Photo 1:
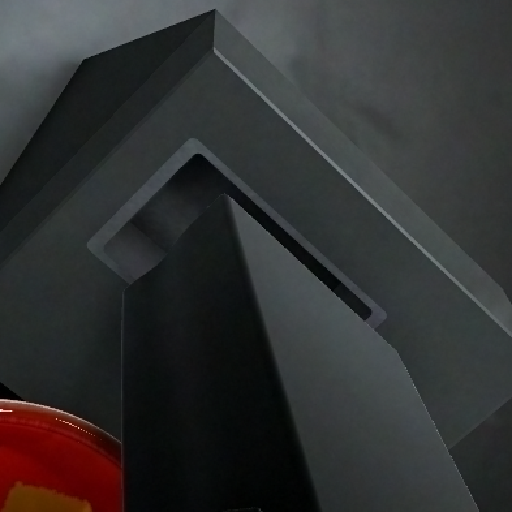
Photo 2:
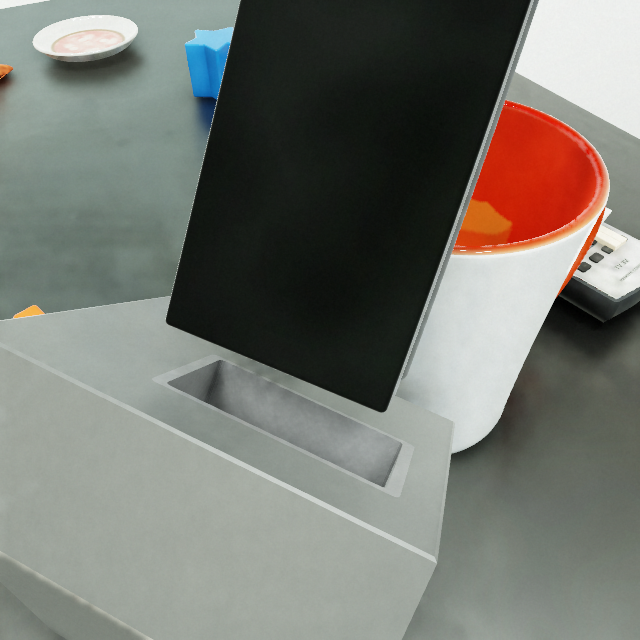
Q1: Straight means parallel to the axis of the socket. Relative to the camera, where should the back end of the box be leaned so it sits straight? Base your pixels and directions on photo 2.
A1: Away from the camera

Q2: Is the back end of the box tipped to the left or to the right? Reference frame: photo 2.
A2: left

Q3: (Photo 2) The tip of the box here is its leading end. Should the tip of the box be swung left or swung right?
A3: It should be swung left.

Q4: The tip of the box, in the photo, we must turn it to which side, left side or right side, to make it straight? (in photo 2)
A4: left

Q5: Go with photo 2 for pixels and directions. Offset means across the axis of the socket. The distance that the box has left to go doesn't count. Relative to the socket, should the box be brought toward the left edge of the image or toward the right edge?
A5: It should be brought toward the right edge.
